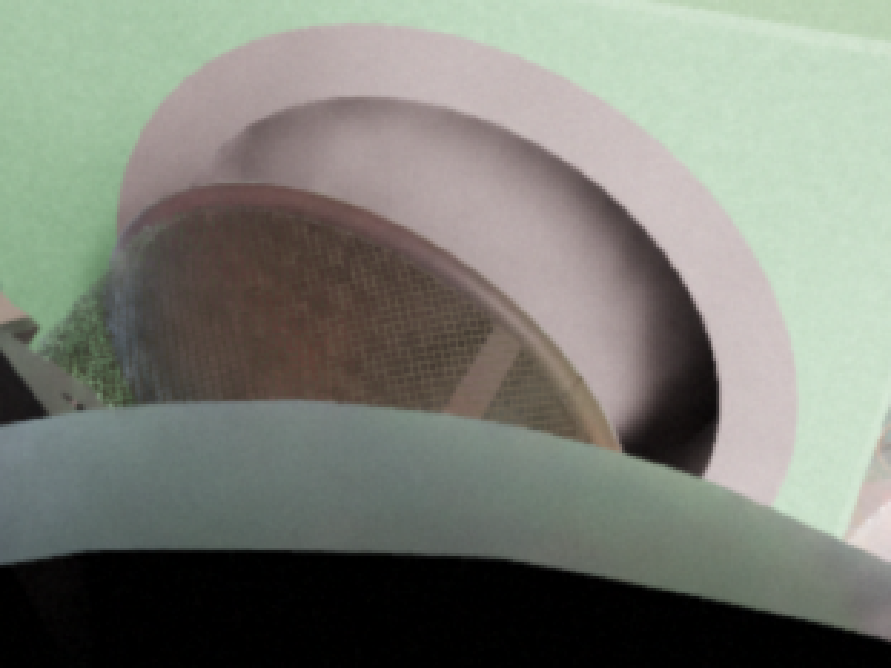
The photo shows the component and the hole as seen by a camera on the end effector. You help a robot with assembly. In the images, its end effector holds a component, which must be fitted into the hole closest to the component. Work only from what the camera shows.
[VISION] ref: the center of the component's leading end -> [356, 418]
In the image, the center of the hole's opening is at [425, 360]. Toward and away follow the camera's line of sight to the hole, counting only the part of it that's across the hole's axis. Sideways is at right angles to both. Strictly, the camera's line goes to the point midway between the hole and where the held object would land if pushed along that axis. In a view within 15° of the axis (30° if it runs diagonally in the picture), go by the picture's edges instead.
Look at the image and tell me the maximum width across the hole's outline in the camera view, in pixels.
589

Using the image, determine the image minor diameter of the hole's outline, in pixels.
414

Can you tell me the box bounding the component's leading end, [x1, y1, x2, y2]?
[113, 175, 636, 613]

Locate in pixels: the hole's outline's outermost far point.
[330, 505]

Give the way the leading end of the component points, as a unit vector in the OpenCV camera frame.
[0.50, -0.69, 0.52]

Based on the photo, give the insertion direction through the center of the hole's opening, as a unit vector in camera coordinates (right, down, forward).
[0.44, -0.65, 0.62]

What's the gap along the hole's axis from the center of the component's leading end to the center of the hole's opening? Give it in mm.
14 mm

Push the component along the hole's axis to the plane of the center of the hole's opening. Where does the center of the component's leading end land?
[395, 359]

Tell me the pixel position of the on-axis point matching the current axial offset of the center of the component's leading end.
[388, 420]

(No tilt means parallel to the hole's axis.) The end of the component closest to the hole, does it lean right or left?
It leans right.

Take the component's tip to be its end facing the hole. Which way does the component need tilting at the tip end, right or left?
Left

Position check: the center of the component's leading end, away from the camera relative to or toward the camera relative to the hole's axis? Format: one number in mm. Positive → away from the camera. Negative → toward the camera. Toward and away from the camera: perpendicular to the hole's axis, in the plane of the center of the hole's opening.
3

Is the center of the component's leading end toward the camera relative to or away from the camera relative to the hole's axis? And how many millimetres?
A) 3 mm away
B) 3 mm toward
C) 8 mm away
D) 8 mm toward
A

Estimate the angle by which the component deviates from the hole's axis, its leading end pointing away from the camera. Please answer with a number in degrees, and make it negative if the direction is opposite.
-7
